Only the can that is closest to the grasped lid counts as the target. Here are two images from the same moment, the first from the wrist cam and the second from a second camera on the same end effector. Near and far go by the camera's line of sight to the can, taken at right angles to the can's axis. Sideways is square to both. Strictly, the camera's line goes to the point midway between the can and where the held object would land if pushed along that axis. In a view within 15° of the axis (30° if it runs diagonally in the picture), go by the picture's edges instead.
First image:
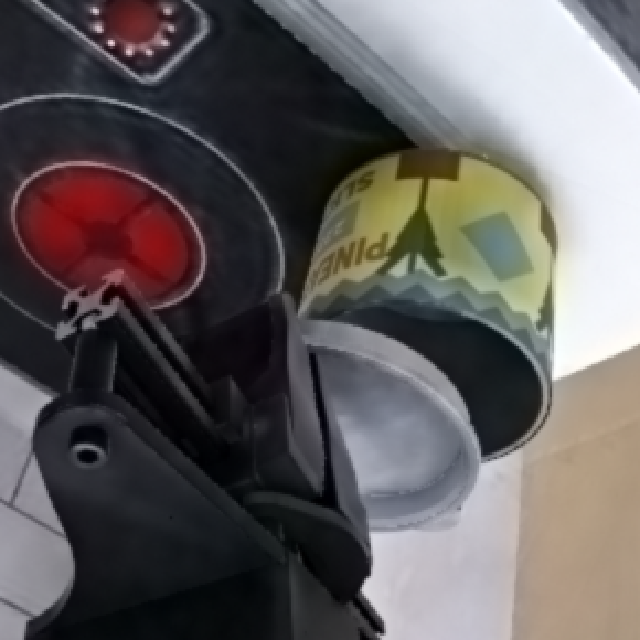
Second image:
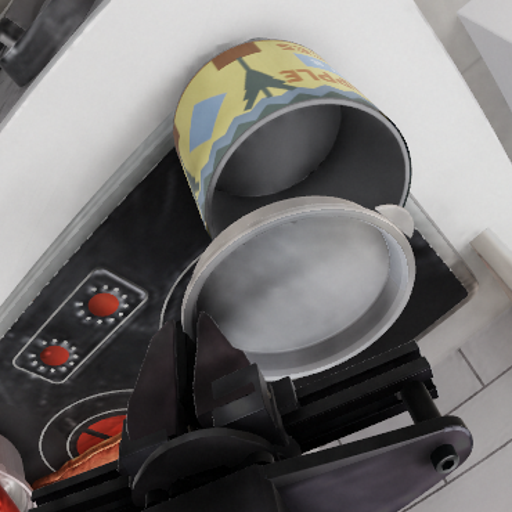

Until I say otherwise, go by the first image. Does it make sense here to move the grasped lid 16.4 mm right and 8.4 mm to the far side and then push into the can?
No. Tilt the grasped lid's back end 3.4 degrees right, pivoting on its leading end. Then make that move, and slide it straight in.
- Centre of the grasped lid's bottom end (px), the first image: (338, 413)
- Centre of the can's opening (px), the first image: (416, 391)
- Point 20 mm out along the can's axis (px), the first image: (405, 462)
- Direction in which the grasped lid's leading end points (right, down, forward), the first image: [0.27, -0.77, 0.58]
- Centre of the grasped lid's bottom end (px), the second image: (293, 281)
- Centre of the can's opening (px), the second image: (313, 199)
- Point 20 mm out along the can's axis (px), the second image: (340, 240)
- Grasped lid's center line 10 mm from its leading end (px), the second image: (304, 307)
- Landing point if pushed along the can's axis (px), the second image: (275, 246)
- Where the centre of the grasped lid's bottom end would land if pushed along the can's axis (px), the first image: (351, 356)

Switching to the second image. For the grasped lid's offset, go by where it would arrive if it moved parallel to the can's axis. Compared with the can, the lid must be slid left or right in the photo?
Right

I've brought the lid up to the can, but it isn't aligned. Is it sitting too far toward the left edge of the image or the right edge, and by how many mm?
The left edge, 16.3 mm

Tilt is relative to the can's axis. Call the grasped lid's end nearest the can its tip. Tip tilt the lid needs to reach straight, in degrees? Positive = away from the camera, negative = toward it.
+1.7°

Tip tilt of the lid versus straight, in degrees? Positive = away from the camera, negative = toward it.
-1.7°
